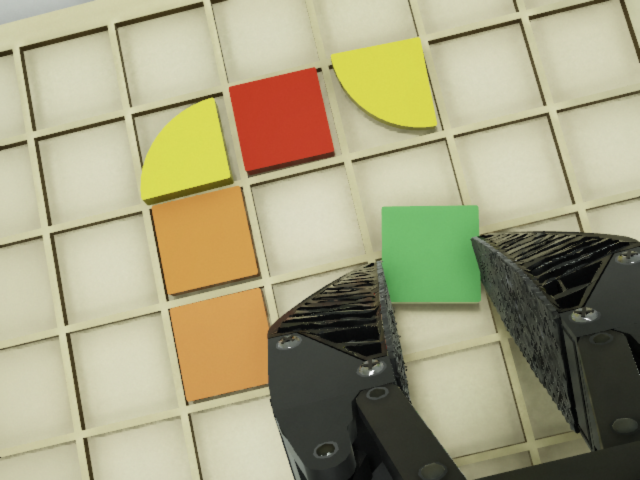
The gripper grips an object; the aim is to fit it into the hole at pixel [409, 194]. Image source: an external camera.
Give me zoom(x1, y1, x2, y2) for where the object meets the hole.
zoom(210, 40, 580, 410)
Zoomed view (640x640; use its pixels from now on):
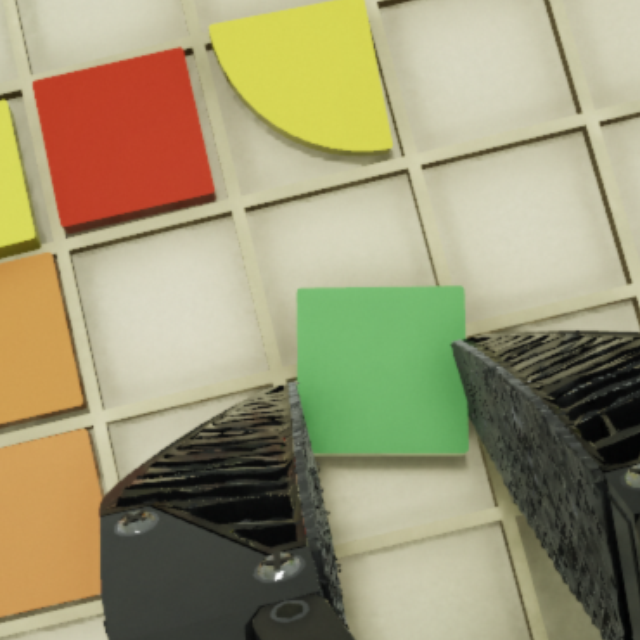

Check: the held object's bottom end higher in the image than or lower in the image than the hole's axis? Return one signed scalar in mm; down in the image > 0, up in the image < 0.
18.2

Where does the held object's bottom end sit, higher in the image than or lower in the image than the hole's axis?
Lower

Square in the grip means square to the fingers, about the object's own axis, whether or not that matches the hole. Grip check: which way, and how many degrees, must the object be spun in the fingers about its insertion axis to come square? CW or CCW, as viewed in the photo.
CCW 14°

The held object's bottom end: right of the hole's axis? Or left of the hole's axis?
Right

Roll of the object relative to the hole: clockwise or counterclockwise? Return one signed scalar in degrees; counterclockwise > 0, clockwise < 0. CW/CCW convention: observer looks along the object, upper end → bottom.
-13

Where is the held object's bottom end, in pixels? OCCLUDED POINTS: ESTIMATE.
(380, 373)

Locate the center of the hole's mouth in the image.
(345, 266)

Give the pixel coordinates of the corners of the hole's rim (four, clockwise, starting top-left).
(242, 206), (408, 167), (451, 328), (281, 368)

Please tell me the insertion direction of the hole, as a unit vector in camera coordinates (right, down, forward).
[0.07, 0.17, 0.98]

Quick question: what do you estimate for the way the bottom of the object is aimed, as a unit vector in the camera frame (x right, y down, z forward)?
[0.10, 0.16, 0.98]

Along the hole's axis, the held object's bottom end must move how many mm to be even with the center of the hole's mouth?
Hard to tell from nearly end-on: roughly 0 to 22 mm. A side view would settle it.

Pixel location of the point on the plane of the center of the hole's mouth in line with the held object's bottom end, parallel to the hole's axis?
(379, 375)
